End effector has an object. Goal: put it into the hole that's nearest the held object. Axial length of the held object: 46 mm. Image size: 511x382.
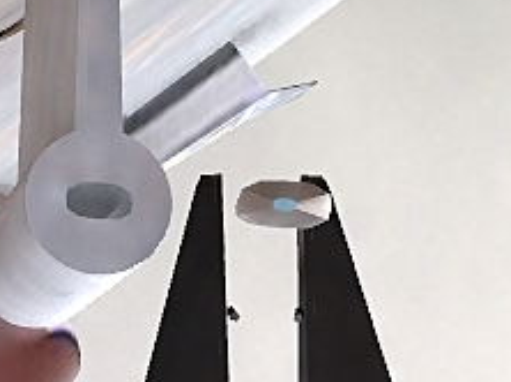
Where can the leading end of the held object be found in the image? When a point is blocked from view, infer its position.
(267, 209)
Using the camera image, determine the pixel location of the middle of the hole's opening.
(99, 200)
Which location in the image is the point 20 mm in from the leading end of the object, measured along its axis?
(272, 206)
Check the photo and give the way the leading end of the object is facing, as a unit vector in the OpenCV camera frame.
[-0.04, 0.05, 1.00]
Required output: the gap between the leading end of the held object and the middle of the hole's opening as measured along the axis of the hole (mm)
22.7
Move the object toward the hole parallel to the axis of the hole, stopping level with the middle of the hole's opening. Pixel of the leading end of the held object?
(190, 261)
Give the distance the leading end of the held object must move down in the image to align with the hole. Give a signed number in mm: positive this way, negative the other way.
-4.7
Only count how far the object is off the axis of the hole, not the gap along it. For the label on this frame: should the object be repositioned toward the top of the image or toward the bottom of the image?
Top
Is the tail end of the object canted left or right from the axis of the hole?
Left
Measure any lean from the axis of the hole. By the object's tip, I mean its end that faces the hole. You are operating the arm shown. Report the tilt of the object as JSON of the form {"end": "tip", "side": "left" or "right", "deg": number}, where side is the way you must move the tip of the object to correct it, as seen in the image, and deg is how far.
{"end": "tip", "side": "left", "deg": 15.1}
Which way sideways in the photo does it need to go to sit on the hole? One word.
left
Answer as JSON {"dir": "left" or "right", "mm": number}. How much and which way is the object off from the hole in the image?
{"dir": "right", "mm": 7.8}
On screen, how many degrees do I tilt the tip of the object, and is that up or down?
11.1°, down
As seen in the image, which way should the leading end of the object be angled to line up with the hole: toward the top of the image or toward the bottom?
bottom
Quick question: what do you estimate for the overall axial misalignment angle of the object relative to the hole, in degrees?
18.9
